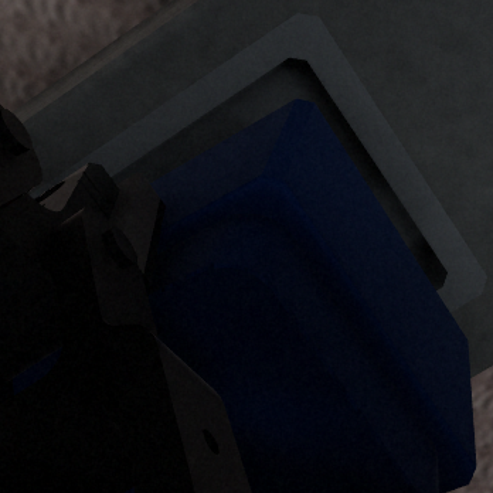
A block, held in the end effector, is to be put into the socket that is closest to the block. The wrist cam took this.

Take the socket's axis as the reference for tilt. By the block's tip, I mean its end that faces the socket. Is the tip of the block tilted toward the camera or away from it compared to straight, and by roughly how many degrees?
Toward the camera, 2.0°
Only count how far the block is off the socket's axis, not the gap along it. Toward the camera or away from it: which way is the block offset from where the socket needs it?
Away
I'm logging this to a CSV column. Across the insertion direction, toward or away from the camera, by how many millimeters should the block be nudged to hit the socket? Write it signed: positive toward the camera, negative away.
1.1
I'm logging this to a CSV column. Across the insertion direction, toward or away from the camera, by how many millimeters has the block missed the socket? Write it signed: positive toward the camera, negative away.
-1.1
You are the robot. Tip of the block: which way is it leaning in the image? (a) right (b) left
a
